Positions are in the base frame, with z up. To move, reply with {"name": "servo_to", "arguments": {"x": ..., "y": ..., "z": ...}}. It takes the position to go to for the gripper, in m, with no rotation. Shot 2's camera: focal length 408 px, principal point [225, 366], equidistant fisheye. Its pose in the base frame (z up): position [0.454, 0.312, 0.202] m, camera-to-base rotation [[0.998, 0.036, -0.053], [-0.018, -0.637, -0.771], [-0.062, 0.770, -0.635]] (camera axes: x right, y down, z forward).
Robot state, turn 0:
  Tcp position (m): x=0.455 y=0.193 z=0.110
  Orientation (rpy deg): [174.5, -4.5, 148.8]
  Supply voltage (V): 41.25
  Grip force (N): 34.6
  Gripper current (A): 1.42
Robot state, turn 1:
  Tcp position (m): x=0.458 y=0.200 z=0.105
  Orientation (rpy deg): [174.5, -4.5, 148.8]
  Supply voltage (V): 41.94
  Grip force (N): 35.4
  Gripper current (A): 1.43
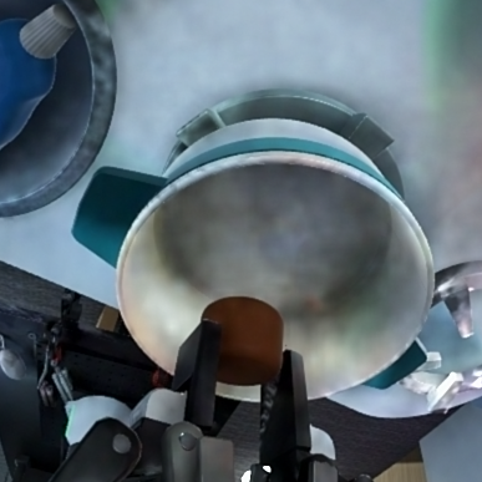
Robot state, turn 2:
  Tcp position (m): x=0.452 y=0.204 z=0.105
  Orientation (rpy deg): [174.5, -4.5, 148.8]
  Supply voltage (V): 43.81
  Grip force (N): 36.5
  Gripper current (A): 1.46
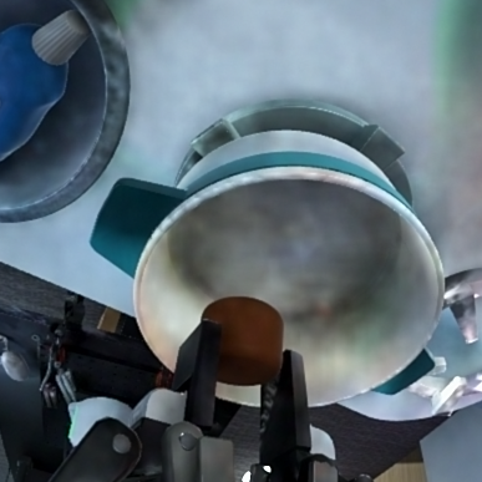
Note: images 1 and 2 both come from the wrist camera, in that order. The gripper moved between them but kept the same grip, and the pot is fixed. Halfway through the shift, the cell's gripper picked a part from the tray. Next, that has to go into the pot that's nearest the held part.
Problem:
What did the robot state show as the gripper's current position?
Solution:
x=0.452 y=0.204 z=0.105
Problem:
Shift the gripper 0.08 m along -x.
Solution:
{"name": "servo_to", "arguments": {"x": 0.372, "y": 0.204, "z": 0.105}}
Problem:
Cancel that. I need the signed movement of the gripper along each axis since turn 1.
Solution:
x=-0.006 y=0.004 z=0.000
